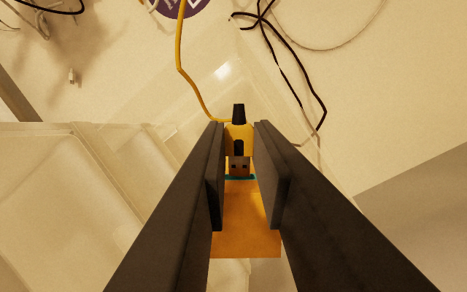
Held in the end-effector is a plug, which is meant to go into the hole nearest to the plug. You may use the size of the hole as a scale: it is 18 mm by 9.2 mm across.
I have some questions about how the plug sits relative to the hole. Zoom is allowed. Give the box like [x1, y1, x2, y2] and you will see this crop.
[170, 50, 310, 190]
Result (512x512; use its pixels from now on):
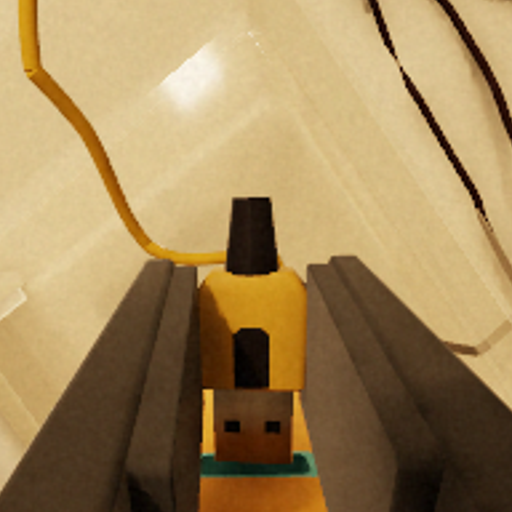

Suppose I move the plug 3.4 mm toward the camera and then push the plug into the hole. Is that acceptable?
Not yet. That move goes the wrong way. Swing the plug's rear end 9.5° away from the camera, pivoting on its leading end. Turn it 5.6° counterclockwise, as seen from its rear end. Move the plug 3.4 mm away from the camera. Then guide it straight in.

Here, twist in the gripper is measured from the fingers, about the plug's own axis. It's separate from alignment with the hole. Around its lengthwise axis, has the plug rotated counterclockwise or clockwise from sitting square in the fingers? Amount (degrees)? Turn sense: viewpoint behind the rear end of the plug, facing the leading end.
clockwise, 6.3°
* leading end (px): [253, 455]
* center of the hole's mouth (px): [254, 463]
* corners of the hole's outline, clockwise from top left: [201, 454], [304, 453], [313, 473], [197, 475]
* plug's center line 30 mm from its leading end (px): [251, 265]
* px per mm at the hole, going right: 6.1
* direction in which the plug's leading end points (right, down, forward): [0.02, 0.95, 0.31]
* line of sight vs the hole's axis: 69.2°
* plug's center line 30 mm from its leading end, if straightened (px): [252, 263]
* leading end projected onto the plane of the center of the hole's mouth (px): [253, 471]
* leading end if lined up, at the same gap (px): [253, 448]
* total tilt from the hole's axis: 9.5°
